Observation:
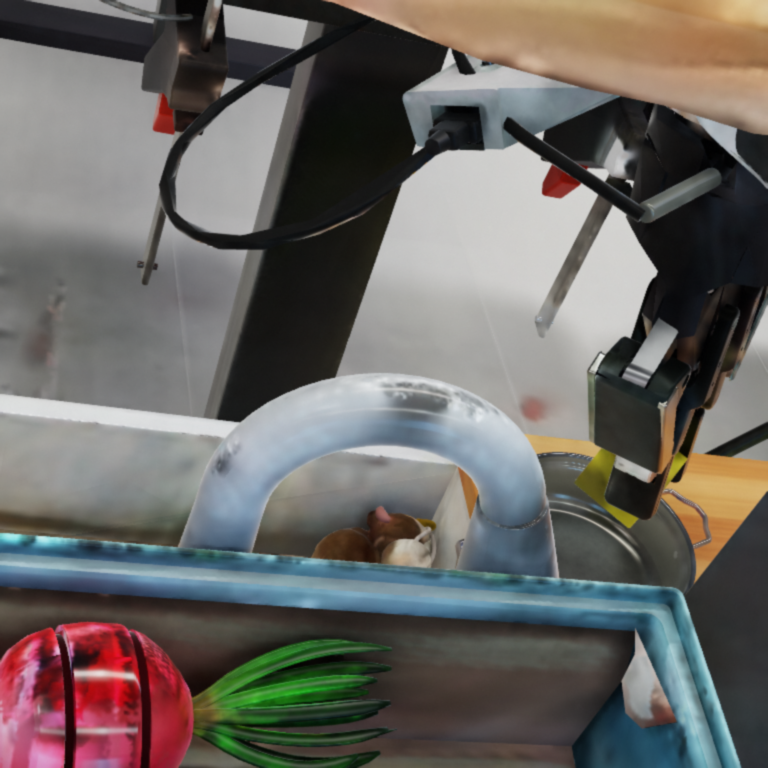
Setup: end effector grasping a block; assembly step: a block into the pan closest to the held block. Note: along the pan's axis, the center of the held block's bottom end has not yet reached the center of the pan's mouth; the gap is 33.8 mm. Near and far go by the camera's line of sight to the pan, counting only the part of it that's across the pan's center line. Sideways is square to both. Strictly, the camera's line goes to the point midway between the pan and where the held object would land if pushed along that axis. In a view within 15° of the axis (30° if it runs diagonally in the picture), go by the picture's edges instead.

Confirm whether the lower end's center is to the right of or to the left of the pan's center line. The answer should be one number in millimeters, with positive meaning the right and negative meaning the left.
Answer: -2

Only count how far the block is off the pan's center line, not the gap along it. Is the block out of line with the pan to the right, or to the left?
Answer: left
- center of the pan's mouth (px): (595, 531)

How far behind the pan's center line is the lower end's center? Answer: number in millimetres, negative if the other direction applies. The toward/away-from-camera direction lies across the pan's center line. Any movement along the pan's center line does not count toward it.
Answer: -8

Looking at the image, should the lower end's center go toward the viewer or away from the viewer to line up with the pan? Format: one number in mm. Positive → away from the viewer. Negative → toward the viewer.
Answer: 8

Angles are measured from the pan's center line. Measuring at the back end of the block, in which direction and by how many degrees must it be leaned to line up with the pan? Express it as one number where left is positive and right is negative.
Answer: +7°
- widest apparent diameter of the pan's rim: 213 px
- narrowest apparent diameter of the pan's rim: 139 px

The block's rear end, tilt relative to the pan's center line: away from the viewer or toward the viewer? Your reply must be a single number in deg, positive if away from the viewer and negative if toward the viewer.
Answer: 0
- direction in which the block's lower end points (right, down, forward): [-0.39, 0.64, 0.67]
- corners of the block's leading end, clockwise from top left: (599, 452), (654, 496), (628, 529), (572, 483)
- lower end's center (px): (614, 490)
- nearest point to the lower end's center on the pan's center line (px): (624, 482)
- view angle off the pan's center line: 48 deg
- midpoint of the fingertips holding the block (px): (640, 486)

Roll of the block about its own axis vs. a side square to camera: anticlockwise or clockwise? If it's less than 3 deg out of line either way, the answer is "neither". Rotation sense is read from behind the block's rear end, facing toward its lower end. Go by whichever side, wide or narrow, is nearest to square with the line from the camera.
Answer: neither
